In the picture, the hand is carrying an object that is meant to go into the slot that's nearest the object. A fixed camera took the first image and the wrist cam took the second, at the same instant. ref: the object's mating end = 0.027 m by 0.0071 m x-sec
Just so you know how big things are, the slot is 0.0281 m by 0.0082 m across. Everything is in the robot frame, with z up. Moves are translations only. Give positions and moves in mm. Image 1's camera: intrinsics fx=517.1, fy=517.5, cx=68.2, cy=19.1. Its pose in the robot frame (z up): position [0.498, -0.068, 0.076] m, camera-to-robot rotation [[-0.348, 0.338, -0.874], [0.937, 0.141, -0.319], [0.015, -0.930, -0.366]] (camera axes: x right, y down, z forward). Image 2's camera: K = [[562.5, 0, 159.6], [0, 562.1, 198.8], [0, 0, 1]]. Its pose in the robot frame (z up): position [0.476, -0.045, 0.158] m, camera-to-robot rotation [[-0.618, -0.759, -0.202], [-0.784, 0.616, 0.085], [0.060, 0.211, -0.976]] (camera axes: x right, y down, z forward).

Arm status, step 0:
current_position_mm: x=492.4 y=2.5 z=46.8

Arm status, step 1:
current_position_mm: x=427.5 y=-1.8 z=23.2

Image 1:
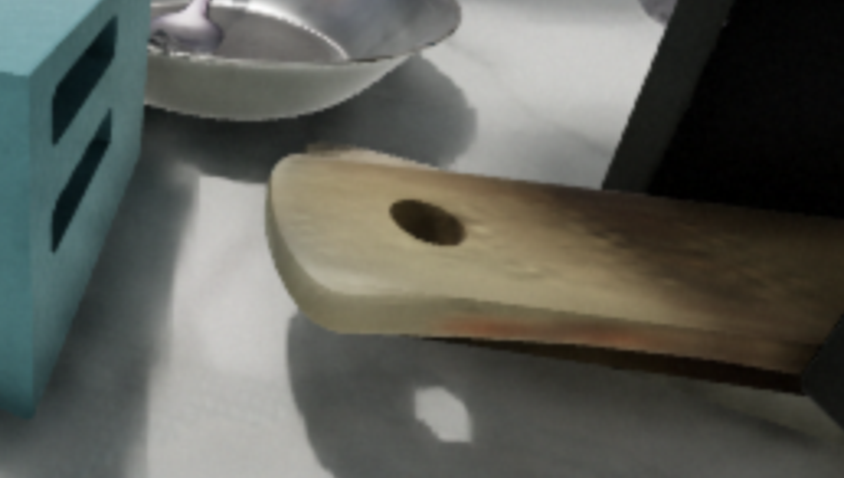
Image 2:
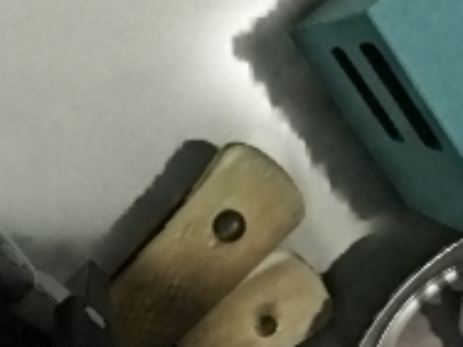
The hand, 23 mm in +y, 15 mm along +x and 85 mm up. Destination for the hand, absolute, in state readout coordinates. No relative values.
x=442.5 y=21.2 z=108.2
